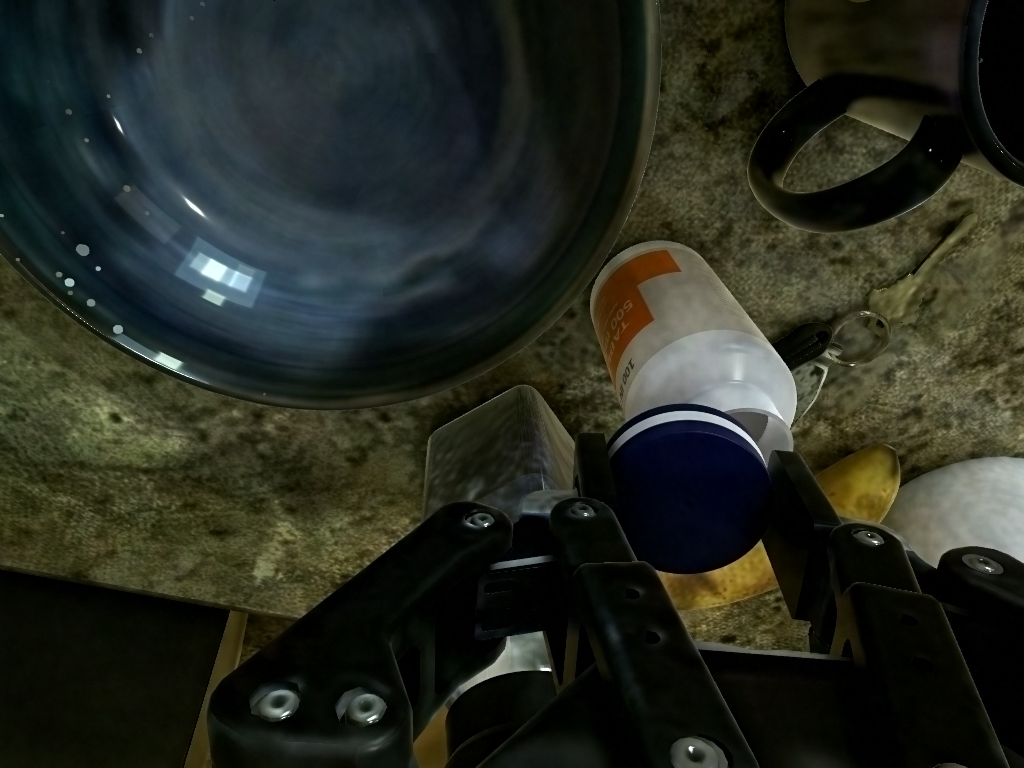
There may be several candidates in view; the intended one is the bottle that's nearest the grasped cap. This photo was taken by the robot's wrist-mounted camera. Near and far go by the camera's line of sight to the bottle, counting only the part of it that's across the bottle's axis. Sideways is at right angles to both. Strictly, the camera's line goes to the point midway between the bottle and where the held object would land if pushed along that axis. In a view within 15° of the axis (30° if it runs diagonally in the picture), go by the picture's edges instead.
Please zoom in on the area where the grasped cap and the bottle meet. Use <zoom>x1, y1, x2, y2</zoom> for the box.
<zoom>440, 230, 860, 650</zoom>
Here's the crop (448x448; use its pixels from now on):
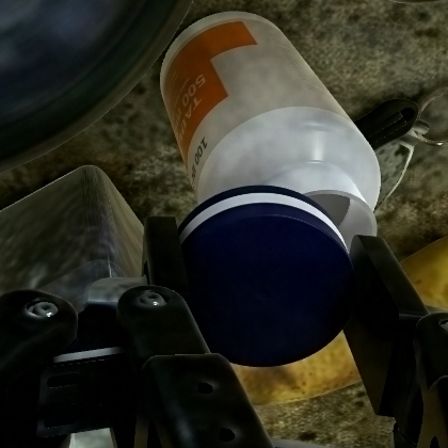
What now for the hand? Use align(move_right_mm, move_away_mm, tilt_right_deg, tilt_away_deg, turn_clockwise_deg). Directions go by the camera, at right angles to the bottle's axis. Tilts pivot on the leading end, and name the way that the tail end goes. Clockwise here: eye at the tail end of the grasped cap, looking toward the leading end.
align(14.9, 15.2, 4, 11, 0)
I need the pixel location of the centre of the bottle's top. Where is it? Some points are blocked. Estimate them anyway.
(314, 241)
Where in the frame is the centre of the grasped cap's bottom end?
(255, 262)
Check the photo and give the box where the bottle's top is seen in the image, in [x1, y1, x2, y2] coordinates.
[252, 189, 376, 288]
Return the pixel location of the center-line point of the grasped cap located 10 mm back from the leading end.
(260, 286)
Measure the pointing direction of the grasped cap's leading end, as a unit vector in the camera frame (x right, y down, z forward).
[0.10, -0.40, 0.91]
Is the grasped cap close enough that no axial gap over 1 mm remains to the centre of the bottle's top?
no
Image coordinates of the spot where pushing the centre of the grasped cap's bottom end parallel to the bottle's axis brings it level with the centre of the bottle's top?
(239, 222)
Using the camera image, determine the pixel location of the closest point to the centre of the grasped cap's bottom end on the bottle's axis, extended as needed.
(336, 281)
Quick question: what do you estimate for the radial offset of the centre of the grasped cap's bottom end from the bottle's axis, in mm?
21.3 mm
